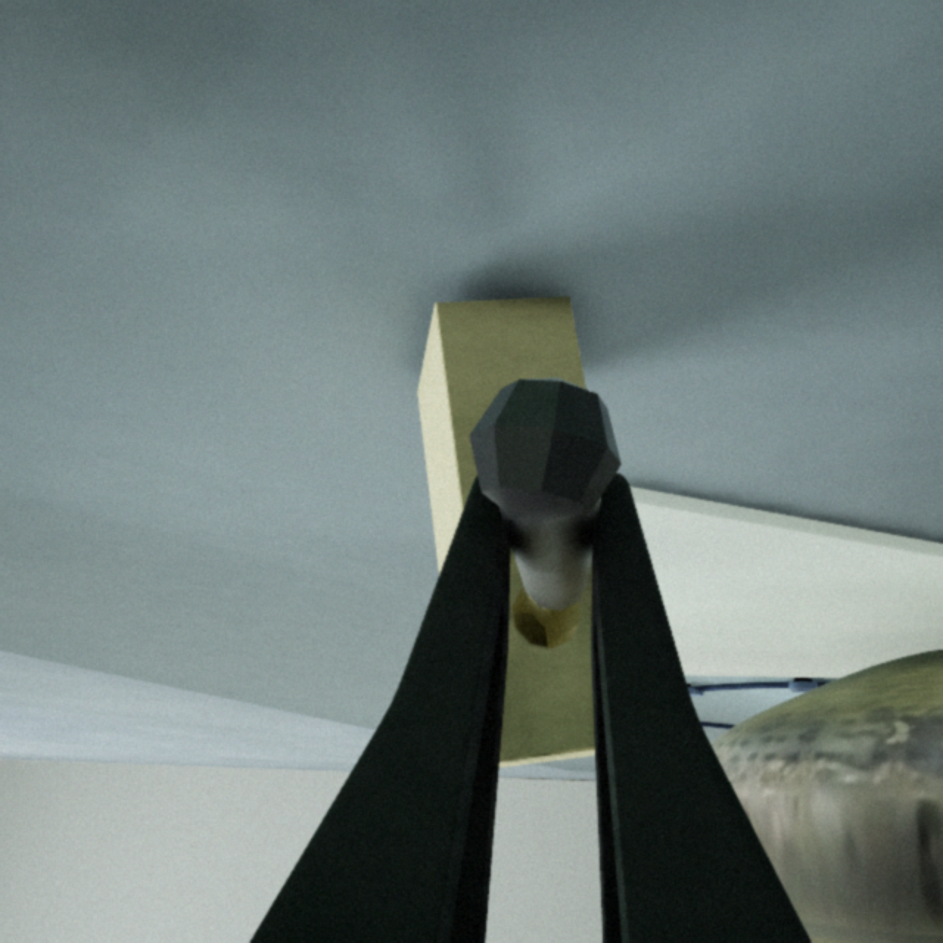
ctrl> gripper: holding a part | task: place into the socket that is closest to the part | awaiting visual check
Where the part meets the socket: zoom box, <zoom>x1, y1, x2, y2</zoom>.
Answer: <zoom>430, 460, 730, 760</zoom>
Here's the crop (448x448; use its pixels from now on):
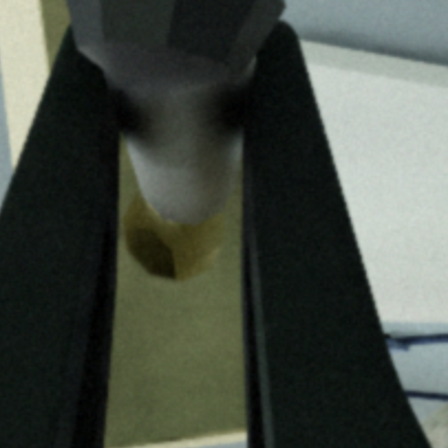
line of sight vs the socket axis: 16°
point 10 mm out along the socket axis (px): (191, 212)
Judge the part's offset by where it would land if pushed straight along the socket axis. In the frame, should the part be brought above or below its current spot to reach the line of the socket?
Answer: Below
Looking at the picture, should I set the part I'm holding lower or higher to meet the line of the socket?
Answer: lower
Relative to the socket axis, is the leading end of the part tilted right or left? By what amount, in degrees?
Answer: 13° right
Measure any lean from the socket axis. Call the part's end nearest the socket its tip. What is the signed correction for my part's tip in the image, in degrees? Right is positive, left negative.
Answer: -13°
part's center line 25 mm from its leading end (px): (184, 139)
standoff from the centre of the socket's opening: 18 mm
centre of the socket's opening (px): (174, 229)
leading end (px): (187, 176)
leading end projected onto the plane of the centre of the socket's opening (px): (156, 209)
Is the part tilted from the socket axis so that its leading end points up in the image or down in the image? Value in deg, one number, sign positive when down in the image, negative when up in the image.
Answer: -5
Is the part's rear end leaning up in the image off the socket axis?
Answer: no
